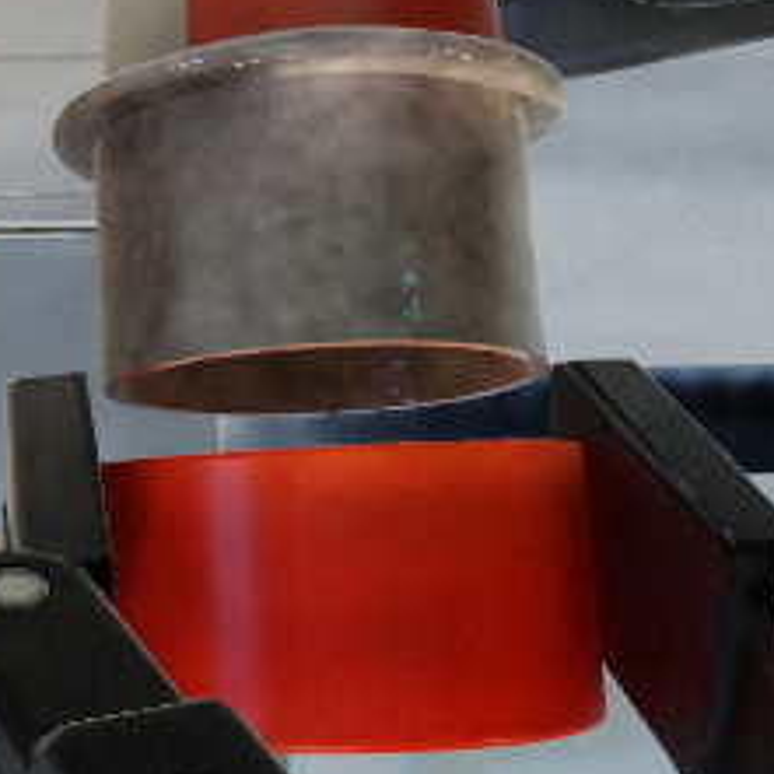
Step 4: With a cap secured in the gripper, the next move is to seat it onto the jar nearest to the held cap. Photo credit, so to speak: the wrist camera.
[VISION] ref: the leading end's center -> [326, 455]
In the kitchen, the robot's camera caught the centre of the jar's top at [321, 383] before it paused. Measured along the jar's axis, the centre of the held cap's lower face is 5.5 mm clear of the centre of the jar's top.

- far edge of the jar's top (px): [323, 415]

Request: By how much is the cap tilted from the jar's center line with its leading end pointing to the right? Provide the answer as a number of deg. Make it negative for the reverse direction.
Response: -0.1

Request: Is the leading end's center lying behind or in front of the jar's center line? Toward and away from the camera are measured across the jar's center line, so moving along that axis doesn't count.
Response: behind

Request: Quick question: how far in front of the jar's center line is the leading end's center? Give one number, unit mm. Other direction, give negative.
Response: -5.9

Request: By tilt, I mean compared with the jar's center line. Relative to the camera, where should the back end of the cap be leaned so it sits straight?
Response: Toward the camera

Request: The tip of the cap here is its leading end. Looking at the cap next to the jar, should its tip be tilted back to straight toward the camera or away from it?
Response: Its tip should be tilted back away from the camera.
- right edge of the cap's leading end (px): [578, 442]
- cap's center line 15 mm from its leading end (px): [339, 626]
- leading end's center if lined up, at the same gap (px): [326, 446]
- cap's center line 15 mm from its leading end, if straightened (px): [339, 626]
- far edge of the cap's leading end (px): [327, 462]
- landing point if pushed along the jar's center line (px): [321, 393]
